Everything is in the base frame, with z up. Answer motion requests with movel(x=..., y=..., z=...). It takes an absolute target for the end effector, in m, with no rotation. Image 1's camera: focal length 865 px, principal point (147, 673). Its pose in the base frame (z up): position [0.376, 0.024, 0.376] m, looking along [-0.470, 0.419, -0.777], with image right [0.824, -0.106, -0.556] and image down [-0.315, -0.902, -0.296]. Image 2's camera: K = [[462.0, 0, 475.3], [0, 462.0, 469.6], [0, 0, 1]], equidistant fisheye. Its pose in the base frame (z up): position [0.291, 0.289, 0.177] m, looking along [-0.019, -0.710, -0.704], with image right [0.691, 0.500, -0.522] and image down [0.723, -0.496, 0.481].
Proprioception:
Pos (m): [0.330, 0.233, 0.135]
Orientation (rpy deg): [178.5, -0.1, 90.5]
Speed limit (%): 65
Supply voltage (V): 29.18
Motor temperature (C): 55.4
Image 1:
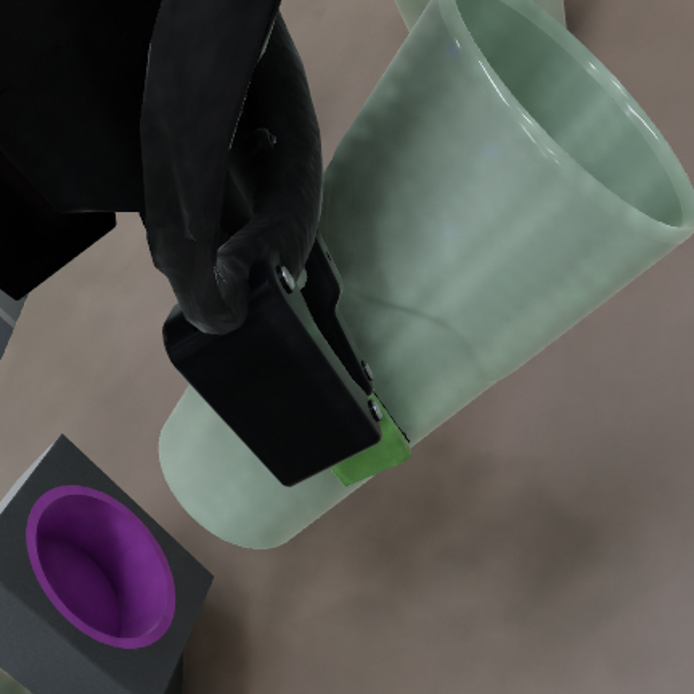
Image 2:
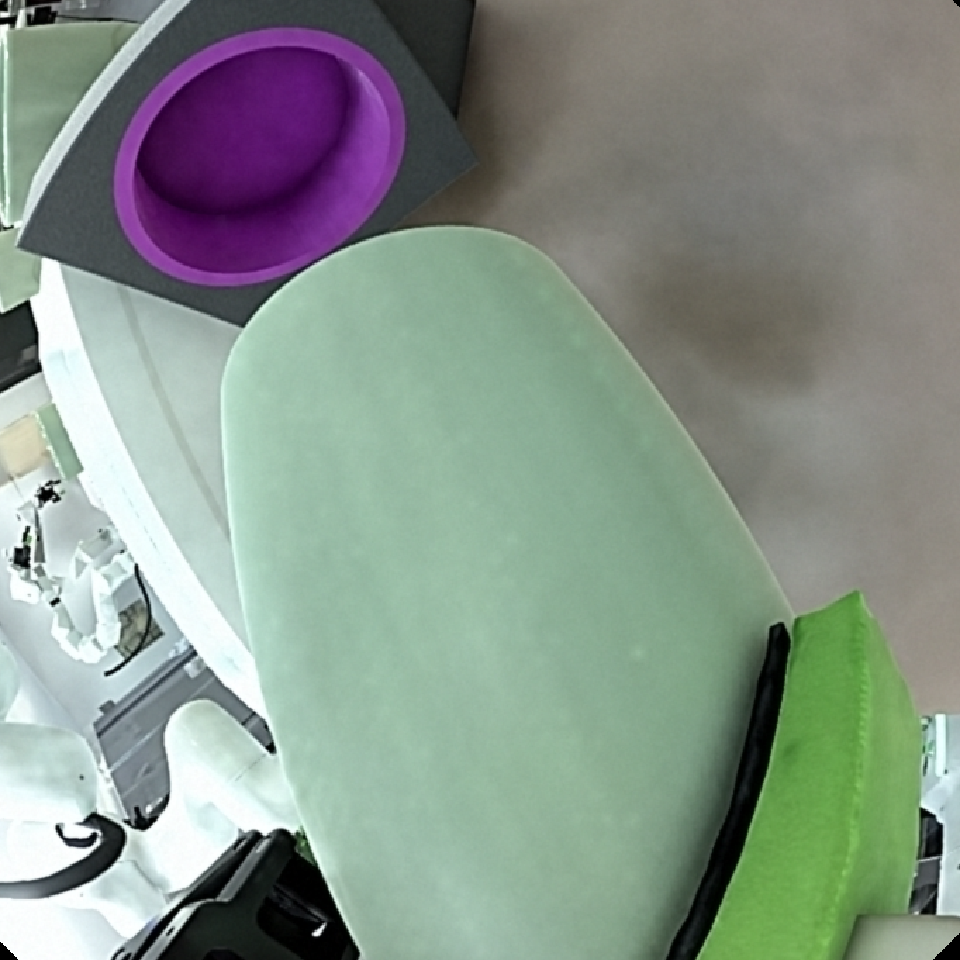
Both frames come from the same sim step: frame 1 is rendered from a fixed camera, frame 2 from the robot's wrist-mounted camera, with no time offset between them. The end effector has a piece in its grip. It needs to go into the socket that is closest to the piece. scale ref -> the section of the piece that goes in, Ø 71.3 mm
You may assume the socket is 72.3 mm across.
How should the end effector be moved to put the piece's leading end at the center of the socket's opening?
movel(x=0.257, y=0.233, z=0.119)
